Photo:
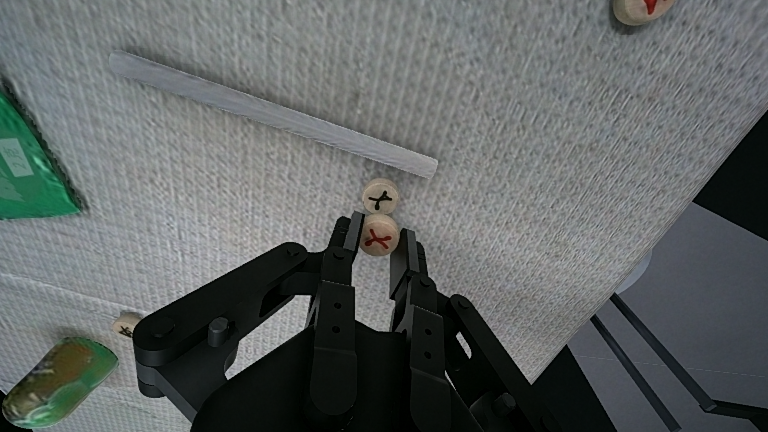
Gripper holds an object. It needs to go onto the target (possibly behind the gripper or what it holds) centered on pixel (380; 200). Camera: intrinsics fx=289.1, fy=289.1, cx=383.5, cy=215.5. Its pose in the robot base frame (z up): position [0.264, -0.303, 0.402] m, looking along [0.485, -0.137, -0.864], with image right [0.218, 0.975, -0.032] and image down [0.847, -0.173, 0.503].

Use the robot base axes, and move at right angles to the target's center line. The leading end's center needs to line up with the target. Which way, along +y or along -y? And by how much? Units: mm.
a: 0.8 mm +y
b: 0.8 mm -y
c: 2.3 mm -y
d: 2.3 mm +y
d

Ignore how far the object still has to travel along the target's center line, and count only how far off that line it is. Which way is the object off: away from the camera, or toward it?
away

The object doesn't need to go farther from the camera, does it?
No, it doesn't.

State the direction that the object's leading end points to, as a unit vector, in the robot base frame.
[0.07, -0.05, -1.00]

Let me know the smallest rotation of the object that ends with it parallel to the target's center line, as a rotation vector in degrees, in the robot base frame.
[3, 4, 0]

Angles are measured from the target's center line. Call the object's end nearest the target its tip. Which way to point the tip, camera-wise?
Toward the camera.

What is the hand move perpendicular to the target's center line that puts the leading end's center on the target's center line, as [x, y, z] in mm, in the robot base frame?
[-8.2, 2.3, 0.0]

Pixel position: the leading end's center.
(378, 230)

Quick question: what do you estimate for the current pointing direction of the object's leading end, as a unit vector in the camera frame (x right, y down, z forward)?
[0.00, -0.43, 0.90]

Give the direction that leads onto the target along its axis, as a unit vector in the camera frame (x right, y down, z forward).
[0.03, -0.50, 0.86]

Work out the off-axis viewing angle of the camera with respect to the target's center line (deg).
27

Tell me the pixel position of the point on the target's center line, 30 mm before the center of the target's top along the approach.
(378, 224)

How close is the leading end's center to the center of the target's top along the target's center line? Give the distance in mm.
23.2 mm

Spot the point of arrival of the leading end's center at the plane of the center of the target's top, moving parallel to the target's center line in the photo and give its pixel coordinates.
(380, 211)
